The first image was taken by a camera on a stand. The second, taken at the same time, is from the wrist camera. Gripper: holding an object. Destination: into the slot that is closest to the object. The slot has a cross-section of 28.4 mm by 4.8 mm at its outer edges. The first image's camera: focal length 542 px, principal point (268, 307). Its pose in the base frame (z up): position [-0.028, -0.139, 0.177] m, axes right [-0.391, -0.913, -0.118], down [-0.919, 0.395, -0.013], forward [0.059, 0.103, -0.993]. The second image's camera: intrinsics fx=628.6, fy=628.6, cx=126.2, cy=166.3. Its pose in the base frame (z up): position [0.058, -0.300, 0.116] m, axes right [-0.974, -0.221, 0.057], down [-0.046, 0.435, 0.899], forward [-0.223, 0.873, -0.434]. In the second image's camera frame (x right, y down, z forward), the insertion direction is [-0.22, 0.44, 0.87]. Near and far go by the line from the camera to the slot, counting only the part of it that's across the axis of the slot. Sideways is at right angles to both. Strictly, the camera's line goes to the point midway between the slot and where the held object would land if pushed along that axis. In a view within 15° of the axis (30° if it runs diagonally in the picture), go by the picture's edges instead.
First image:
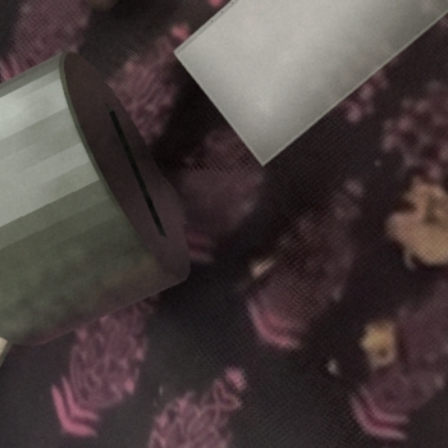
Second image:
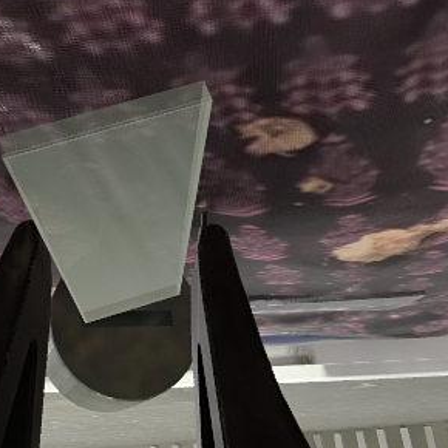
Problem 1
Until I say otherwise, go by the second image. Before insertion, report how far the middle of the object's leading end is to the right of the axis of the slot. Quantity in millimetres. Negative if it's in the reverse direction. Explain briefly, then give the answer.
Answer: Leading end at (131, 303), slot at (127, 318)
Gap along the axis ≈ 19.6 mm
Pushed straight in, it lands at (116, 319)
Its miss has a component of 11.2 px to the left
Scale that way ≈ 3.25 px/mm
Offset = 11.2 / 3.25 = 3.4 mm
So: -3.4

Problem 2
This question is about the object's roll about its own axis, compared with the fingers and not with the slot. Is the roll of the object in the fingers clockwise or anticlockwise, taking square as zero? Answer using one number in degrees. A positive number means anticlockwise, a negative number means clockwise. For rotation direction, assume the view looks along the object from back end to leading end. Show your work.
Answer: Across its leading end, its midline runs from (84, 317) to (177, 289)
Square in the fingers, that would run from (82, 303) to (180, 303)
So it's rolled about 17° anticlockwise
So: 17

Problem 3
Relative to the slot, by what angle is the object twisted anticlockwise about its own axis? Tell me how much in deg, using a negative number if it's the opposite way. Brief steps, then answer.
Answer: Across its leading end, its midline runs from (84, 317) to (177, 289)
Matched to the slot, that would run from (82, 306) to (179, 300)
So it's rolled about 13° anticlockwise
So: 13

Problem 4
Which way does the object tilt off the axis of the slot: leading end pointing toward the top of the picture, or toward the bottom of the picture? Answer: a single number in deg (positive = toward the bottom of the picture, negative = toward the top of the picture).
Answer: -2

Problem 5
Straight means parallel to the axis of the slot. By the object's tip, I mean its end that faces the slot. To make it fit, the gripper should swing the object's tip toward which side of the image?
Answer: Left

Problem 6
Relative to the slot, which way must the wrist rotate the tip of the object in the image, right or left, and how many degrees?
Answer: Left, 15 degrees

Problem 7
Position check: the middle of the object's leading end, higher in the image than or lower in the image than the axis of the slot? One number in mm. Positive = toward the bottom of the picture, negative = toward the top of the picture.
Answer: 0.4

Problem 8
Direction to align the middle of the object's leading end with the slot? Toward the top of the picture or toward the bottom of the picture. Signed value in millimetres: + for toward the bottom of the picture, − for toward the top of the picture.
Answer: -0.4
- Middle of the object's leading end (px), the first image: (219, 111)
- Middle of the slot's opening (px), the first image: (136, 170)
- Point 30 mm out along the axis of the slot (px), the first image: (275, 104)
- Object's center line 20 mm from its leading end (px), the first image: (300, 41)
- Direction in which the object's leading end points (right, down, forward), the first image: [-0.78, 0.62, 0.10]
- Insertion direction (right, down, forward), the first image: [-0.91, 0.39, 0.10]
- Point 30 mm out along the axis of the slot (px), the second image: (153, 292)
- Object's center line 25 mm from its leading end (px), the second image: (128, 280)
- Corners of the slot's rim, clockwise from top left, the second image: (80, 311), (171, 310), (173, 325), (81, 327)
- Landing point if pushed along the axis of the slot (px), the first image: (129, 154)
